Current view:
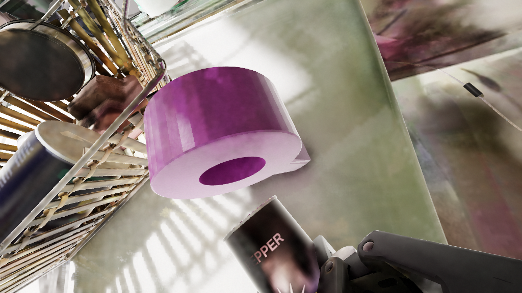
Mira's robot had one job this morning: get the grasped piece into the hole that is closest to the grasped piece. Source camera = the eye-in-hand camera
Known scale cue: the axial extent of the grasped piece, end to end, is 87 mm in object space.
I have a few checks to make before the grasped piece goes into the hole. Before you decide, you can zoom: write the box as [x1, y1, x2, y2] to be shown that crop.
[120, 53, 360, 293]
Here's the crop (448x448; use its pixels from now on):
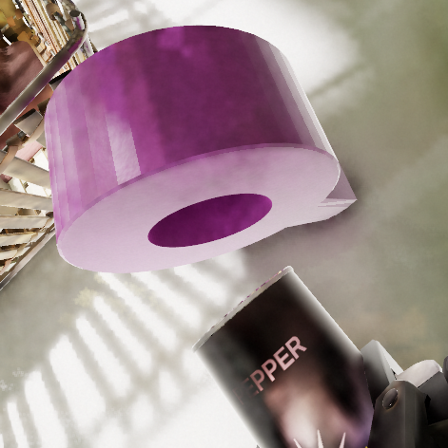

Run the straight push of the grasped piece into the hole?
Not yet. Tilt the grasped piece's back end 20° to the left and 2° toward the viewer, pivoting on its leading end. Move the grasped piece 1.7 mm to the left and 11.2 mm toward the viewer. Then guide it straight in.
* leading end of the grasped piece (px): (243, 305)
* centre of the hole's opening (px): (213, 222)
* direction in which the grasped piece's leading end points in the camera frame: [-0.63, -0.72, 0.29]
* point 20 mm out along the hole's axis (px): (229, 278)
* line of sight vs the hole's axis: 71°

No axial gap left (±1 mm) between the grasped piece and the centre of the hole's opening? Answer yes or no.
no
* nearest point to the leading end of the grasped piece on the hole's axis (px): (237, 303)
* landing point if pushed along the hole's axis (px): (220, 230)
